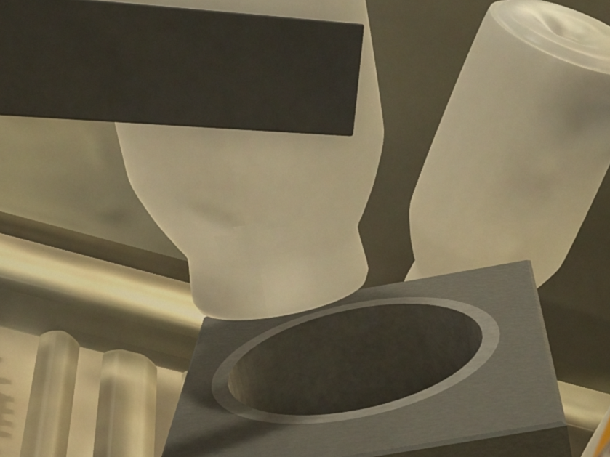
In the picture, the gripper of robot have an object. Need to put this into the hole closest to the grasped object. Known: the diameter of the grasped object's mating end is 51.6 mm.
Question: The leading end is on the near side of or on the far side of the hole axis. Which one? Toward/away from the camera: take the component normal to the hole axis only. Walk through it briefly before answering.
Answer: Leading end at [282, 292], hole at [354, 355]
Gap along the axis ≈ 16.9 mm
Pushed straight in, it lands at [298, 365]
Its miss has a component of 2.6 px to the far side
Scale that way ≈ 1.82 px/mm
Offset = 2.6 / 1.82 = 1.4 mm
So: Far side
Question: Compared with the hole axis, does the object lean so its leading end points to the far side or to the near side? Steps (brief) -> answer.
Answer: Leading end at [282, 292]
50 mm back along its center line: [236, 53]
If it were straight, that would be at [228, 58]
The difference has a component of 4.3 px to the far side
At about 1.0 px/mm, that's 4.3 / 1.0 = 4.3 mm
Its rear end leans asin(4.3 / 50) = 5° that way, so its leading end points to the near side
So: Near side
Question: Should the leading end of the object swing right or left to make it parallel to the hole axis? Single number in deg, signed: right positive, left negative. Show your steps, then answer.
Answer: Leading end at [282, 292]
50 mm back along its center line: [236, 53]
If it were straight, that would be at [228, 58]
The difference has a component of 9.1 px right
At about 5.07 px/mm, that's 9.1 / 5.07 = 1.8 mm
Its rear end leans asin(1.8 / 50) = 2° that way, so its leading end points left
So: 2
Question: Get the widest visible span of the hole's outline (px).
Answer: 259 px
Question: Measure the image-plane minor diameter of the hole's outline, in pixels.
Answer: 99 px
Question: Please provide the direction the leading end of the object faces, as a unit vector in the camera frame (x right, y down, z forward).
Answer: [0.18, 0.94, 0.29]
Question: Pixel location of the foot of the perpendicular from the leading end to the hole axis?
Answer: [338, 282]
